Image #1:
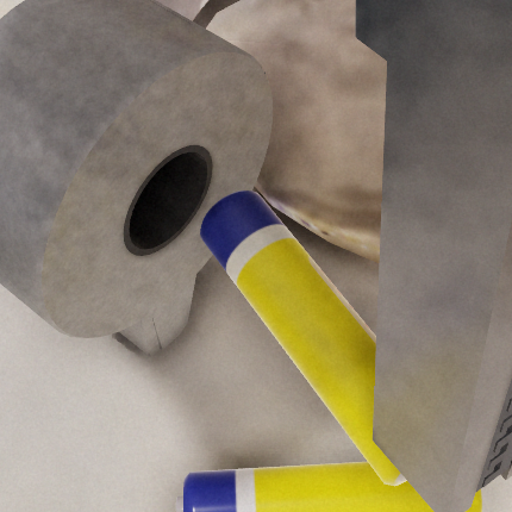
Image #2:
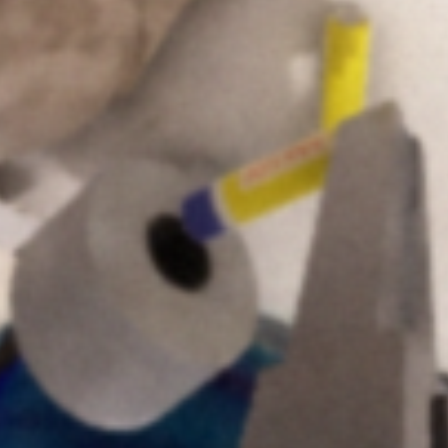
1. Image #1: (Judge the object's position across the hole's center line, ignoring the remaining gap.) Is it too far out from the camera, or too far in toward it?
Too far out from the camera, 1.9 mm.
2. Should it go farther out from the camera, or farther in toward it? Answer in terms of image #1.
Farther in toward the camera, 1.9 mm.
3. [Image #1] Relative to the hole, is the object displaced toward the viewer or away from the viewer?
Away from the viewer
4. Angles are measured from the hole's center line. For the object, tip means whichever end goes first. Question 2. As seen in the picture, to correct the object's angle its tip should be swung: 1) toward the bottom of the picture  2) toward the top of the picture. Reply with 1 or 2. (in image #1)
1
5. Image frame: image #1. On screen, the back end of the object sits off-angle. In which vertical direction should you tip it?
Up
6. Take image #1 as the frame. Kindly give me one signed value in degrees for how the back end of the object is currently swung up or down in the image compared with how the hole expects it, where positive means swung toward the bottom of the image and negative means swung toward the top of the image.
+15.5°
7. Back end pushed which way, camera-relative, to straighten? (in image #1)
Away from the camera.
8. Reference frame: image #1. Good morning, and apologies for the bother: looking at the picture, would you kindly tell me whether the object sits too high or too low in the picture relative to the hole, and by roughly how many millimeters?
Too high, by 3.6 mm
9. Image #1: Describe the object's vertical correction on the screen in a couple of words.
Move it down
